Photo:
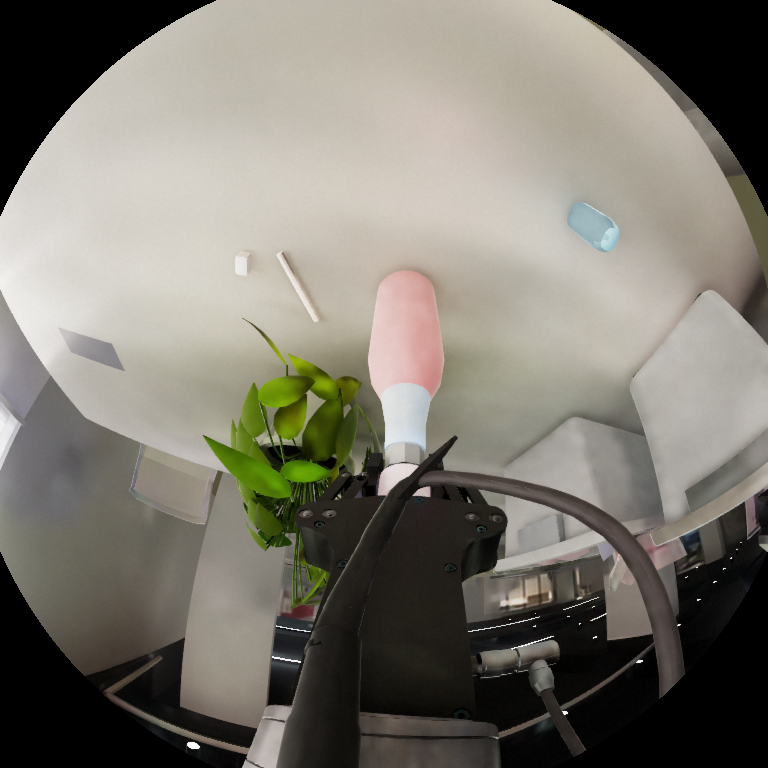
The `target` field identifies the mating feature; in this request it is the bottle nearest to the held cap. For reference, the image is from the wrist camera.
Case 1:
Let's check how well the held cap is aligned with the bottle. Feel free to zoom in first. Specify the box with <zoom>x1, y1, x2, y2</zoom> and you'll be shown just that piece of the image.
<zoom>330, 430, 430, 530</zoom>
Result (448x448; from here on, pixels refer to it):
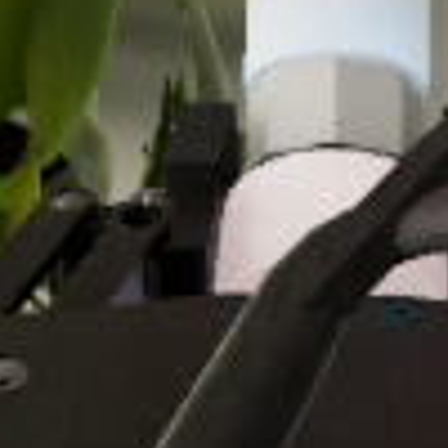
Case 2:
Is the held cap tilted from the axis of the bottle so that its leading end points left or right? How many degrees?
1° right
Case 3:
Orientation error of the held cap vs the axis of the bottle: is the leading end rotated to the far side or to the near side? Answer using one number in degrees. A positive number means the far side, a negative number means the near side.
15
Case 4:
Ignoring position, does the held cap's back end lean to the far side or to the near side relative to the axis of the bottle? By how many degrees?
15° to the near side
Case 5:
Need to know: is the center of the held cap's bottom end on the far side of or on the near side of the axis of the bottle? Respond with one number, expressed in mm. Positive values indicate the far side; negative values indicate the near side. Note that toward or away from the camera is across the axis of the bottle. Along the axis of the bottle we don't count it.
-2.0
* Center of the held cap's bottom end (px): (335, 221)
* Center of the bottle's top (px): (334, 179)
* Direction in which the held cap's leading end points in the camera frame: [0.08, -0.56, 0.82]
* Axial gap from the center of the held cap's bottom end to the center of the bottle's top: 7.0 mm
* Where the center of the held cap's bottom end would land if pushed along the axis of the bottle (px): (336, 174)
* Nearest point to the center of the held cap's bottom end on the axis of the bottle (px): (333, 227)
